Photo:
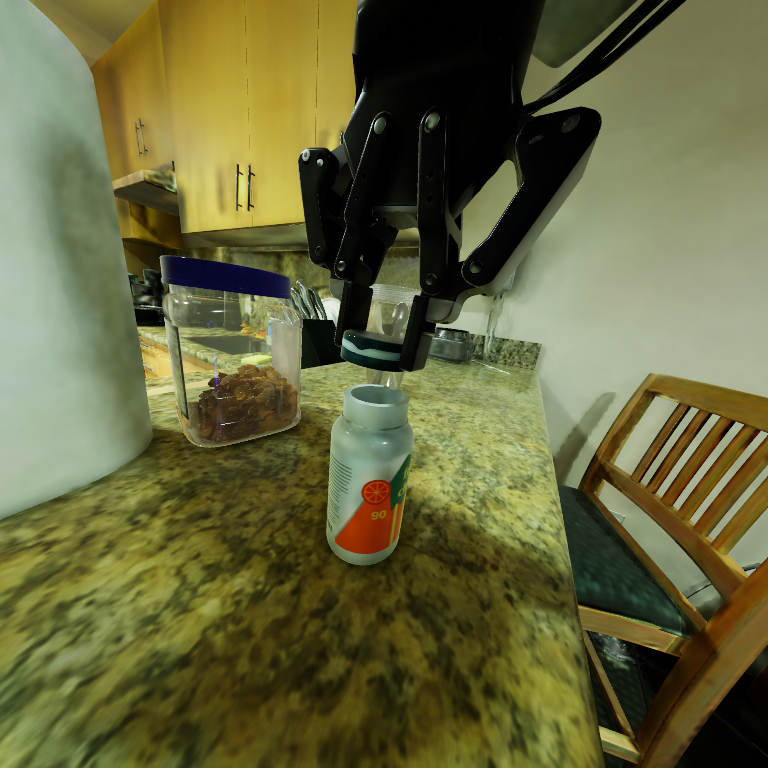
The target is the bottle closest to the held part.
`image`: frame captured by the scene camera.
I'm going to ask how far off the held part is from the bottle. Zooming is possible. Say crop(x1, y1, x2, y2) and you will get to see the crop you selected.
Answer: crop(300, 310, 440, 450)
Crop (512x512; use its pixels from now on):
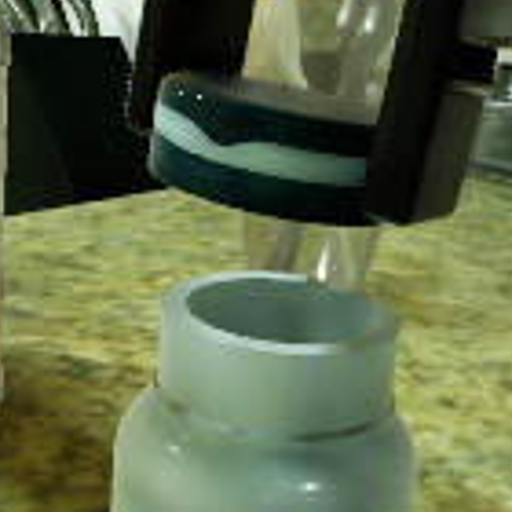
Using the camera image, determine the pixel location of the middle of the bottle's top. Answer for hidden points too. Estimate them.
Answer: (283, 306)
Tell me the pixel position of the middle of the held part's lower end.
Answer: (275, 187)
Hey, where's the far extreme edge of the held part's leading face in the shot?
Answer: (279, 164)
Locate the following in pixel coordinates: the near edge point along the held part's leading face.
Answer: (270, 218)
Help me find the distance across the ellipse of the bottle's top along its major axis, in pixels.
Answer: 242
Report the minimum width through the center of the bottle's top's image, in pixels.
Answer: 80
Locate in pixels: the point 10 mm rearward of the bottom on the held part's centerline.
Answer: (287, 125)
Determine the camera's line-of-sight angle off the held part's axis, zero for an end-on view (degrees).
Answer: 78
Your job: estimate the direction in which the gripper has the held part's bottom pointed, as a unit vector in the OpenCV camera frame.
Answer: [-0.20, 0.94, 0.29]
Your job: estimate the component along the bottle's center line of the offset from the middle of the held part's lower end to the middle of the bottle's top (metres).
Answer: 0.018
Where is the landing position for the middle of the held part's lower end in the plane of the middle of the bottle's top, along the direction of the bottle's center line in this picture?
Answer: (263, 295)
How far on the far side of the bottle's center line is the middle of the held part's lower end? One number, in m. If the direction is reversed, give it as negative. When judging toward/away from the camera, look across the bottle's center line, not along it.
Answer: 0.005
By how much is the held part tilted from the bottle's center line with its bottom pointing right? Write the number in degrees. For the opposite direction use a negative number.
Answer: -5
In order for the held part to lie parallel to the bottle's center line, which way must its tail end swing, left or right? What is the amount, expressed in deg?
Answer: 5° left
